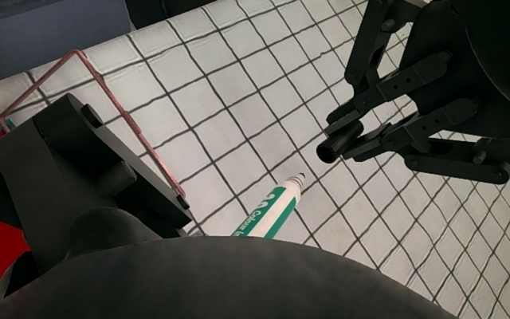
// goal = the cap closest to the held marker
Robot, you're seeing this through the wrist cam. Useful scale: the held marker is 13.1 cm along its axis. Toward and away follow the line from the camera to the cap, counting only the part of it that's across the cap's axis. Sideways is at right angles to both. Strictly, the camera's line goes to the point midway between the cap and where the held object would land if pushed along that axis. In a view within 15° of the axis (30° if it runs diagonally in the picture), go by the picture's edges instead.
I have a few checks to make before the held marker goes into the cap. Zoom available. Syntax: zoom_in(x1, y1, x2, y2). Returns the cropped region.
zoom_in(250, 110, 350, 210)
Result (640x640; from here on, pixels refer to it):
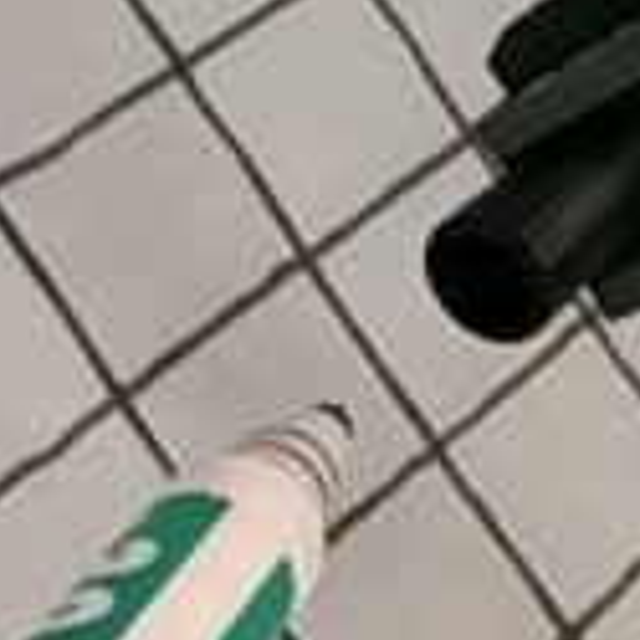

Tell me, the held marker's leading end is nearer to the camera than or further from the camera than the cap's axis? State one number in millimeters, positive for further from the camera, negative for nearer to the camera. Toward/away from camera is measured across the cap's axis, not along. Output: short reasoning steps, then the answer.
Leading end at (339,412), cap at (483,282)
Gap along the axis ≈ 31.6 mm
Pushed straight in, it lands at (506,261)
Its miss has a component of 31.2 px nearer to the camera
Scale that way ≈ 6.55 px/mm
Offset = 31.2 / 6.55 = 4.8 mm
=> -4.8

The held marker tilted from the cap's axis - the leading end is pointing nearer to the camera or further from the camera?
Further

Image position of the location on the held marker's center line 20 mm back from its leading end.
(279,487)

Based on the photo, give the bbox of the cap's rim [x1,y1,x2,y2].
[434, 231, 535, 333]

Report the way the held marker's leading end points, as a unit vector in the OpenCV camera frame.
[0.39, -0.32, 0.86]

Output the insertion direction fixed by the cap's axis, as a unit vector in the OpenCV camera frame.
[0.64, -0.49, 0.59]

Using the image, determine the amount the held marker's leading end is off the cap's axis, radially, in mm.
4.8 mm
